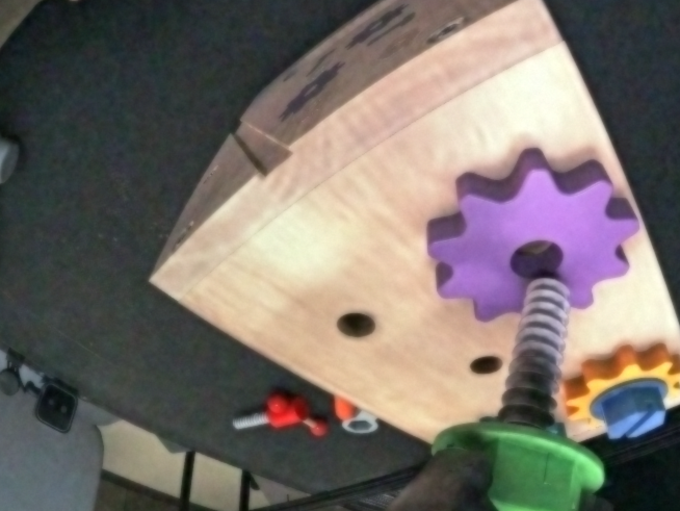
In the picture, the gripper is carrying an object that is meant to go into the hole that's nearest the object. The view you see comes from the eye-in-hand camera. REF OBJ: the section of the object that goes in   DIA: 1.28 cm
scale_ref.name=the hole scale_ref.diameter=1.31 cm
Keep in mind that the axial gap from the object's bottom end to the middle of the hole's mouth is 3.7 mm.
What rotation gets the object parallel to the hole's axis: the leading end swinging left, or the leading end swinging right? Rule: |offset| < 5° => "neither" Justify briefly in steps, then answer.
Leading end at (548, 291)
50 mm back along its center line: (513, 477)
If it were straight, that would be at (597, 481)
The difference has a component of 78.8 px left
At about 5.11 px/mm, that's 78.8 / 5.11 = 15.4 mm
Its rear end leans asin(15.4 / 50) = 18° that way, so its leading end points right
Answer: left
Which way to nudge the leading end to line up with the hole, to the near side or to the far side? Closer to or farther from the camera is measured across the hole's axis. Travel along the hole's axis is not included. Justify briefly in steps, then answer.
Leading end at (548, 291), hole at (537, 260)
Gap along the axis ≈ 3.7 mm
Pushed straight in, it lands at (545, 281)
Its miss has a component of 22.1 px to the far side
Scale that way ≈ 2.63 px/mm
Offset = 22.1 / 2.63 = 8.4 mm
Answer: near side
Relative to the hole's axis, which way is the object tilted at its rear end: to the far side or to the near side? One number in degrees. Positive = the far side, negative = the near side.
-8
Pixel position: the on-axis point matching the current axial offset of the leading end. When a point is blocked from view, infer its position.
(539, 271)
